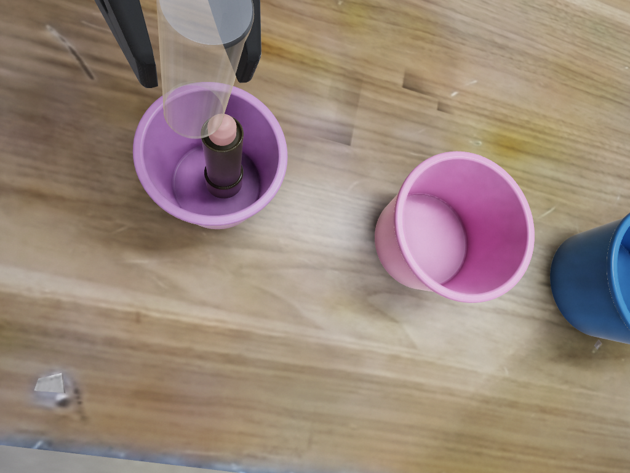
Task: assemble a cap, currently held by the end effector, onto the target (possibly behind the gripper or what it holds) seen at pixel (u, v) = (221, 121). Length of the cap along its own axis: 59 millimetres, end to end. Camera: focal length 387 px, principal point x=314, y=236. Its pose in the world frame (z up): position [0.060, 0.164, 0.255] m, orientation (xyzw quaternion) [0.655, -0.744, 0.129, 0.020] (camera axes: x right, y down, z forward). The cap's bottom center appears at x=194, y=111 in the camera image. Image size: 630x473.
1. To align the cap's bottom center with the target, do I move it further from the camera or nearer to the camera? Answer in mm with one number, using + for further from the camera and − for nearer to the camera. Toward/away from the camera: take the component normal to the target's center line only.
-3
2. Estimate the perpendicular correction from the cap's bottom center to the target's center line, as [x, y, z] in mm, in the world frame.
[-3.1, -9.1, 0.0]
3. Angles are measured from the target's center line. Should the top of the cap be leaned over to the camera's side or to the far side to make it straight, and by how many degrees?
To the far side, 7 degrees.
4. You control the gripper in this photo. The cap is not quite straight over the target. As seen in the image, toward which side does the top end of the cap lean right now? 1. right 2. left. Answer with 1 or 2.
1
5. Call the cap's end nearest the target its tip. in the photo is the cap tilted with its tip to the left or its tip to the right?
left
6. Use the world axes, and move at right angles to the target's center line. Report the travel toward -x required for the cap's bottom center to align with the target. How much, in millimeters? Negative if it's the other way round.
3
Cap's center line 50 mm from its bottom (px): x=201, y=30
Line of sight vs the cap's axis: 21 degrees
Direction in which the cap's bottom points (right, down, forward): [-0.33, 0.07, 0.94]
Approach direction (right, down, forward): [-0.20, 0.17, 0.97]
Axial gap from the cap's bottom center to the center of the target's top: 2 mm
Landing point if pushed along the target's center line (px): x=194, y=114
